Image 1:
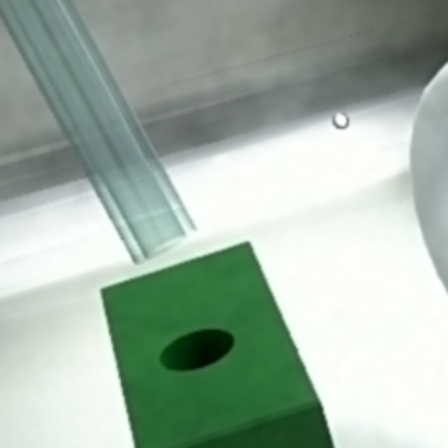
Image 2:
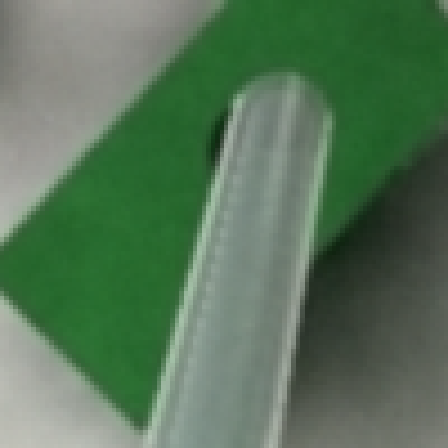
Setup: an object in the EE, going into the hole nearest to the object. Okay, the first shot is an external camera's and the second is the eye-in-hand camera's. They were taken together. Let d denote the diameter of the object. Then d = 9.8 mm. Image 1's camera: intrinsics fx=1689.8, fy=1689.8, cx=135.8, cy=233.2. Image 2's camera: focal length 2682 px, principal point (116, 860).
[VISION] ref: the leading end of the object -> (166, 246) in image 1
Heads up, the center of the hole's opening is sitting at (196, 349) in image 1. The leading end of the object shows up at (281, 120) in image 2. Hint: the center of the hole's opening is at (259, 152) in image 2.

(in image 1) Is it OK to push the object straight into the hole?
No. Swing the object's back end 10° right and 16° toward the camera, pivoting on its leading end. Move the object 3.7 mm away from the camera. Then push it straight in.
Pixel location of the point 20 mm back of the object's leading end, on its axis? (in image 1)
(97, 120)
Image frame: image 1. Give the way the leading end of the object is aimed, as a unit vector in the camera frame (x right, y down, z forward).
[0.47, 0.87, 0.12]
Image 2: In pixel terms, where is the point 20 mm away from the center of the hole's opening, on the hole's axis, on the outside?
(258, 150)
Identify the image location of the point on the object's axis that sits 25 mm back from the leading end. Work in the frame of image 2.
(263, 204)
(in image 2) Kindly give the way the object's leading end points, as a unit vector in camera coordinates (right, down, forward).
[0.12, -0.54, 0.83]
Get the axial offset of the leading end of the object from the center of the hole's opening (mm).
18.8 mm
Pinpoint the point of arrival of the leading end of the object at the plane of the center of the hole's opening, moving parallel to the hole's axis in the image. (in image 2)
(281, 125)
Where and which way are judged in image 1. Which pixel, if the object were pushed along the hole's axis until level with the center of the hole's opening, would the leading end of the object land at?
(202, 360)
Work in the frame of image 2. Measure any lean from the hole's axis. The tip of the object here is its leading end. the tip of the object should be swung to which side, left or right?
left
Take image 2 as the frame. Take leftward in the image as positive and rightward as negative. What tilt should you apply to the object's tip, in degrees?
4°
